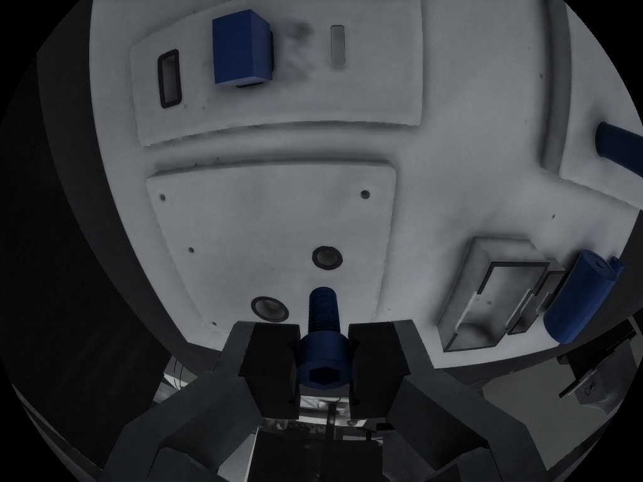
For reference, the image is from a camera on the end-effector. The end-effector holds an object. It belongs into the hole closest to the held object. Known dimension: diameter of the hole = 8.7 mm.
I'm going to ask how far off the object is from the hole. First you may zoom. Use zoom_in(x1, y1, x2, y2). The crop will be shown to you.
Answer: zoom_in(220, 180, 460, 420)
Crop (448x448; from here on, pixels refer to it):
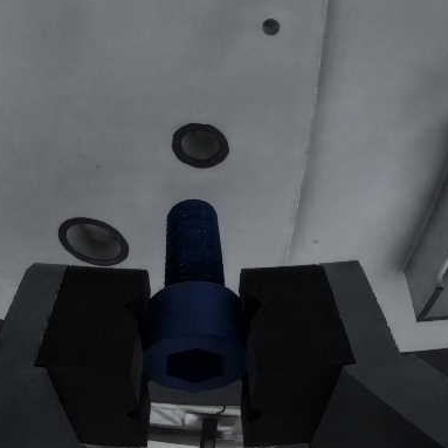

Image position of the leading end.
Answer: (192, 217)

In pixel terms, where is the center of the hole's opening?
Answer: (200, 146)

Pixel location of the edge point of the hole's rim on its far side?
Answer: (197, 161)

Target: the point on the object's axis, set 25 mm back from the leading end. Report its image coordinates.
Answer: (194, 341)

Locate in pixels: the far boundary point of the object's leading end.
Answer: (189, 236)

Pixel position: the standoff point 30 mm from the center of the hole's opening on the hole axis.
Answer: (182, 250)

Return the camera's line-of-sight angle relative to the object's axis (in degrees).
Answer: 37°

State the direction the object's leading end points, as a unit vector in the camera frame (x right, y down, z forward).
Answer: [-0.01, -0.40, 0.91]

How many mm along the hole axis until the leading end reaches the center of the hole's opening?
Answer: 28.8 mm

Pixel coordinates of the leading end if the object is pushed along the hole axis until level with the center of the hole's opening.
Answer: (207, 119)

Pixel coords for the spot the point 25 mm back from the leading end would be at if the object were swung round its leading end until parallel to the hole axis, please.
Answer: (169, 355)

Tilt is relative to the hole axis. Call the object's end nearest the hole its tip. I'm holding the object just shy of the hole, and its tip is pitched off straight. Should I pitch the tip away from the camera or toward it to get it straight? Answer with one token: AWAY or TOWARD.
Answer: TOWARD

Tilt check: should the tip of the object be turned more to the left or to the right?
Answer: right

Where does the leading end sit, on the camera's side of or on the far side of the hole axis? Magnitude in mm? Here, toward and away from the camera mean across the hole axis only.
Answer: Camera's side, 7.5 mm
